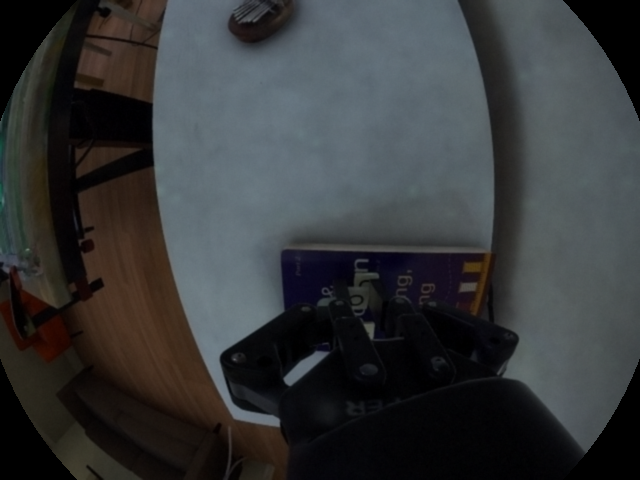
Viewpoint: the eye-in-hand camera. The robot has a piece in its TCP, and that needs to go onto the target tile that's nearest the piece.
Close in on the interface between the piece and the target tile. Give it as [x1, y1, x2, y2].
[300, 240, 400, 340]
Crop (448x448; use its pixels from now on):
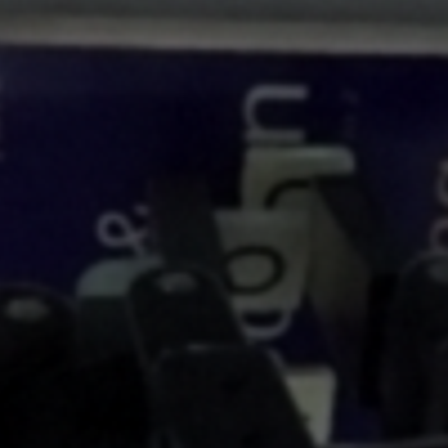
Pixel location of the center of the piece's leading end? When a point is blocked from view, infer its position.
(247, 254)
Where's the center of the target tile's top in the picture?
(297, 205)
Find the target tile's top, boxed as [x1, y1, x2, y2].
[240, 153, 356, 253]
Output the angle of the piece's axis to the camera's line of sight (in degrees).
40°
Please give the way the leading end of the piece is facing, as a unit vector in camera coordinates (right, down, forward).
[0.00, -0.42, 0.91]
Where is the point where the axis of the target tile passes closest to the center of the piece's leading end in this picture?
(303, 236)
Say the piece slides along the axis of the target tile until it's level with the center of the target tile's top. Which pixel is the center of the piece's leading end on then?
(245, 222)
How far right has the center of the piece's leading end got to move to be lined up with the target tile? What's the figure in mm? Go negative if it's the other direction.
9.7
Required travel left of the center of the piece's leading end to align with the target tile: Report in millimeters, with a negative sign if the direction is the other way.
-9.7
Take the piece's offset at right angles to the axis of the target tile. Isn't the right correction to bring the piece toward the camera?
Yes
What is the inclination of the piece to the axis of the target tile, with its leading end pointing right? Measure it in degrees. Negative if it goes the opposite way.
-4
